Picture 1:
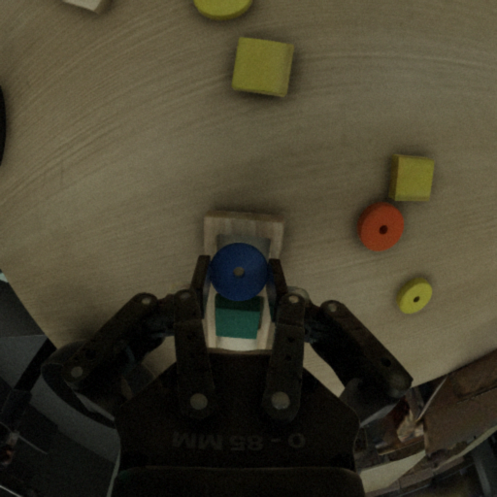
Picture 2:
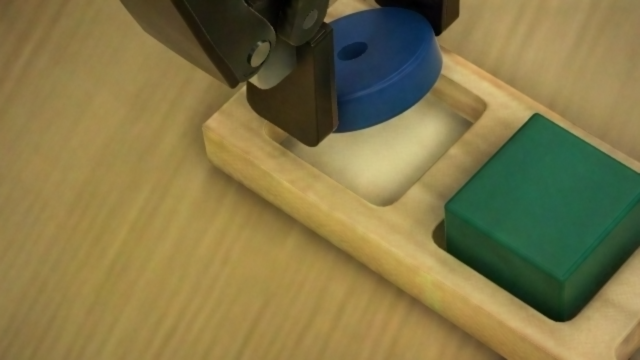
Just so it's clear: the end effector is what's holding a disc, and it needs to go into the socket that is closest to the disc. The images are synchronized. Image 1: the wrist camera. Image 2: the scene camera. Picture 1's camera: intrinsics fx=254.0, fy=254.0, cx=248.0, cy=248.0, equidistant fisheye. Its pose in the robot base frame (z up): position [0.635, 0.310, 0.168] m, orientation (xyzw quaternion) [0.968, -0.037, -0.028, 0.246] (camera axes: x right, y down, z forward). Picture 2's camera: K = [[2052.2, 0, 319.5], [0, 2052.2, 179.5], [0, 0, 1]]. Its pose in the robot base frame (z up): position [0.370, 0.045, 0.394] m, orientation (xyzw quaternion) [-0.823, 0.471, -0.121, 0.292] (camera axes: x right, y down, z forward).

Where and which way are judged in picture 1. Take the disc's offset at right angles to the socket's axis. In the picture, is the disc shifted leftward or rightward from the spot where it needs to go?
It's shifted leftward.
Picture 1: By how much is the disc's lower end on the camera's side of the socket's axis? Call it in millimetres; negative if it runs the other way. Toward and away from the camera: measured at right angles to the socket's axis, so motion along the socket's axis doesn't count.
0.1
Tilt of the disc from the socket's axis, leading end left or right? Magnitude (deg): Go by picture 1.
left, 3 degrees
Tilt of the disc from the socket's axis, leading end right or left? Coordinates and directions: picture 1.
left
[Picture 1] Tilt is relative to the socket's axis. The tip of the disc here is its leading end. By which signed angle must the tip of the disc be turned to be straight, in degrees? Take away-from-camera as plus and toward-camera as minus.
-24°
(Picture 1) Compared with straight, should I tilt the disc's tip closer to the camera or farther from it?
Closer to the camera.
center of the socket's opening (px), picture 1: (242,260)
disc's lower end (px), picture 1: (238,270)
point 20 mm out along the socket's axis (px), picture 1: (240,276)
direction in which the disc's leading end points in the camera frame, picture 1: [-0.06, -0.09, 0.99]
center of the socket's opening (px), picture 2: (374,117)
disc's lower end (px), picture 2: (366,87)
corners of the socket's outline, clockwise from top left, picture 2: (257,130), (365,28), (492,104), (384,212)
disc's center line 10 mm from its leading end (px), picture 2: (352,51)
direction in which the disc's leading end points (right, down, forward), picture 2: [0.33, 0.78, 0.52]
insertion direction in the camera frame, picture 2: [0.08, 0.60, 0.80]
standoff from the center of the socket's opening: 12.6 mm
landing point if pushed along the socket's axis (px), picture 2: (369,121)
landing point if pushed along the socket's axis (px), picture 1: (239,260)
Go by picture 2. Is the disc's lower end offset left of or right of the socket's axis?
left
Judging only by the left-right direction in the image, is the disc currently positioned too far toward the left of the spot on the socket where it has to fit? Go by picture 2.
Yes
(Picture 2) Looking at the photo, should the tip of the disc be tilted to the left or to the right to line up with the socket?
To the left.
